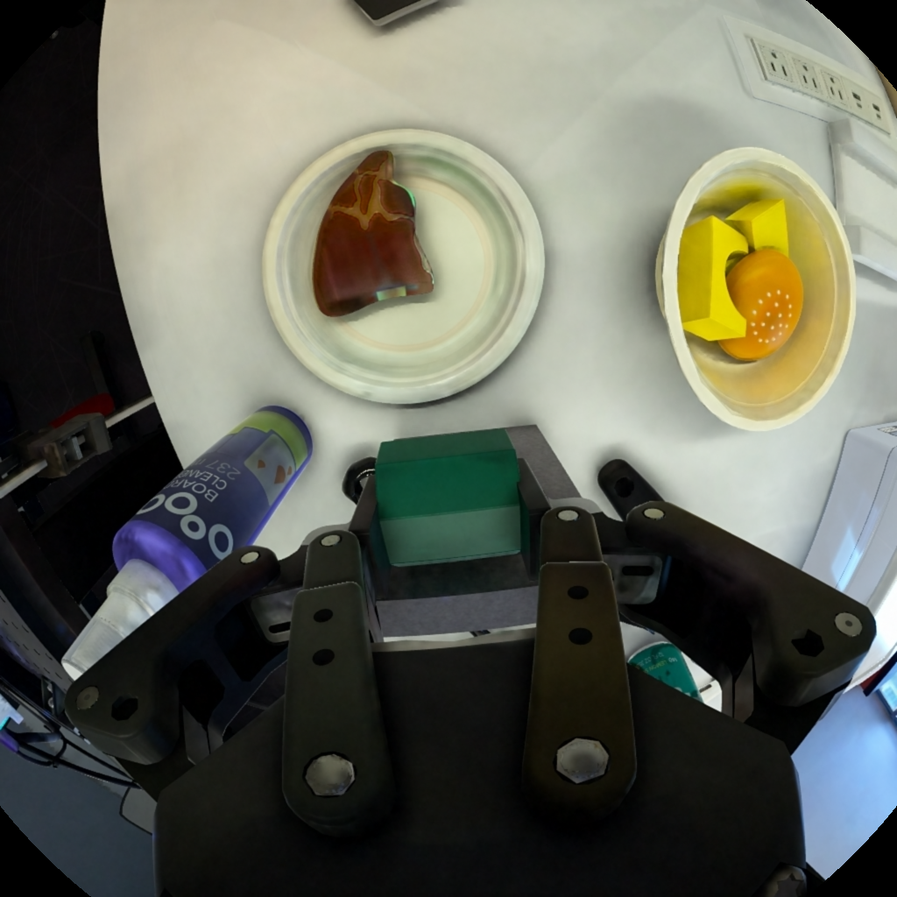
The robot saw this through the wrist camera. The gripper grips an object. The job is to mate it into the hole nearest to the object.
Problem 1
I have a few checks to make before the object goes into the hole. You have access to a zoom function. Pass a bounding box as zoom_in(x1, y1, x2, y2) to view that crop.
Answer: zoom_in(260, 370, 590, 700)
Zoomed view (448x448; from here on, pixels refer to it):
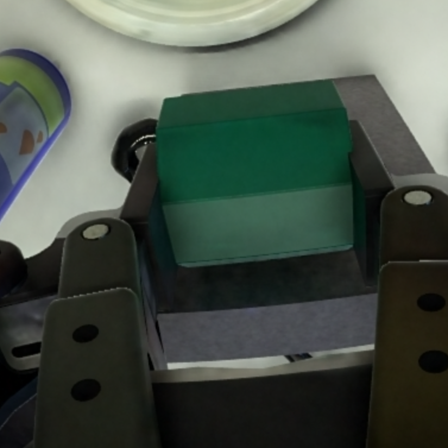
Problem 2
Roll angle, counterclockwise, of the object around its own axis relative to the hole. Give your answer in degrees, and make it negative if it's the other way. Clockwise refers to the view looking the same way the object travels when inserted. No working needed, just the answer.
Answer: 1
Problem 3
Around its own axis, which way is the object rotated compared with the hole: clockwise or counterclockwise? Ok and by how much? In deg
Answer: 1° counterclockwise
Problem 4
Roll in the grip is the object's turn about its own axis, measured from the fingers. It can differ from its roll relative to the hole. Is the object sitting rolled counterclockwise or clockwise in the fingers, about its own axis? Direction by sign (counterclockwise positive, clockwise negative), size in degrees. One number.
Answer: 1
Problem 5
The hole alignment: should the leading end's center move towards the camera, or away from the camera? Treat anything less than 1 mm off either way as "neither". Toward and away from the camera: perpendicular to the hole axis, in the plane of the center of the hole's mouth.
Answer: away
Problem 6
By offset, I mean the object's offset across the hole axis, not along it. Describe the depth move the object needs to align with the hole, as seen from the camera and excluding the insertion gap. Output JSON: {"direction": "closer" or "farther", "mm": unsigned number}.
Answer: {"direction": "farther", "mm": 16.8}
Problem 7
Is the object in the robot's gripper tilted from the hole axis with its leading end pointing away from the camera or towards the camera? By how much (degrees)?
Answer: 1° away
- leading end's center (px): (265, 239)
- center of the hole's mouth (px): (311, 210)
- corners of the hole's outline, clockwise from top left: (239, 181), (367, 167), (399, 244), (240, 263)
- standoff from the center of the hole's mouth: 4.4 mm
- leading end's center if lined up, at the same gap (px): (311, 197)
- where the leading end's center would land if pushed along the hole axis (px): (266, 252)
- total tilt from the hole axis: 1°
